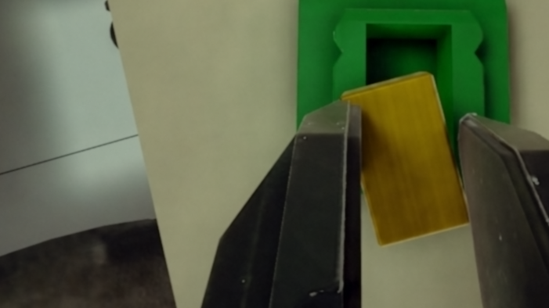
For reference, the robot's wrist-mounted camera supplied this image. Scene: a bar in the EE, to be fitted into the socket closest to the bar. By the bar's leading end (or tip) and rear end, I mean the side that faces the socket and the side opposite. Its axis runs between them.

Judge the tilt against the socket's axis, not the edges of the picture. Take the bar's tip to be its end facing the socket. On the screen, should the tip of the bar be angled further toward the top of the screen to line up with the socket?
No

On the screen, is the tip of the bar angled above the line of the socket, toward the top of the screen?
Yes

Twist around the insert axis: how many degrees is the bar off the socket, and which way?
15°, counterclockwise

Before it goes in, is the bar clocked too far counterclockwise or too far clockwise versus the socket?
counterclockwise

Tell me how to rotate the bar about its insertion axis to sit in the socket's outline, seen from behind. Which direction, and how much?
Clockwise, 15 degrees

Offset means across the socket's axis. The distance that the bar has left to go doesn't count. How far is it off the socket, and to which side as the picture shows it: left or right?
2.7 mm to the left

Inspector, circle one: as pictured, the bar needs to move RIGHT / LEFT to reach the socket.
Right

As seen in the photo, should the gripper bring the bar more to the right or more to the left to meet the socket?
It should bring it more to the right.

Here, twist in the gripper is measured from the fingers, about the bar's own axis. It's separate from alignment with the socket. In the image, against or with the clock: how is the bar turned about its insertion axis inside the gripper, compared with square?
against the clock

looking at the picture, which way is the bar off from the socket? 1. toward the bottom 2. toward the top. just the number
1

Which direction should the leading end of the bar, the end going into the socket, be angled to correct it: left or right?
left

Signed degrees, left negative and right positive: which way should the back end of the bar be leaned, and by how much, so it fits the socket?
+4°

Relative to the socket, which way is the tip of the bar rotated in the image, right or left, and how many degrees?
Right, 4 degrees
